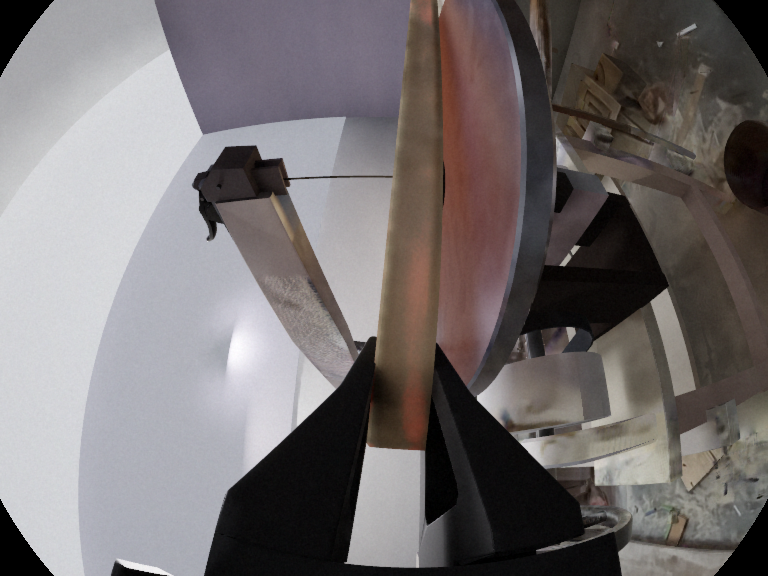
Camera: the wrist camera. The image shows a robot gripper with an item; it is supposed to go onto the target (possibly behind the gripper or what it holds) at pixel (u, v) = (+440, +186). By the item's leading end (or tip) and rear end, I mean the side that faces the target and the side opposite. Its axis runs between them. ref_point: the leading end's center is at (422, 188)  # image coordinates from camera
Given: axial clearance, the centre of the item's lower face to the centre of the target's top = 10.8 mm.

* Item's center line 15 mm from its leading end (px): (397, 185)
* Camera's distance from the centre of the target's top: 18.6 cm
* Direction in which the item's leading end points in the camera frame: [1.00, 0.10, 0.00]
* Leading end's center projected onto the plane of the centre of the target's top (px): (440, 189)
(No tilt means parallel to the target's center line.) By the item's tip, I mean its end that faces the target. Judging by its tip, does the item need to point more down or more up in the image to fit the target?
up
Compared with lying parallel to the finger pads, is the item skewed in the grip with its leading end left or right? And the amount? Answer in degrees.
Right, 90 degrees
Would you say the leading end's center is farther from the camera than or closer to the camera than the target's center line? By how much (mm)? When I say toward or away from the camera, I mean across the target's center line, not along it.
Hard to tell from this view: somewhere between 9.0 mm closer and 8.0 mm farther. I'd look again from closer, or from another side.
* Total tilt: 4 degrees
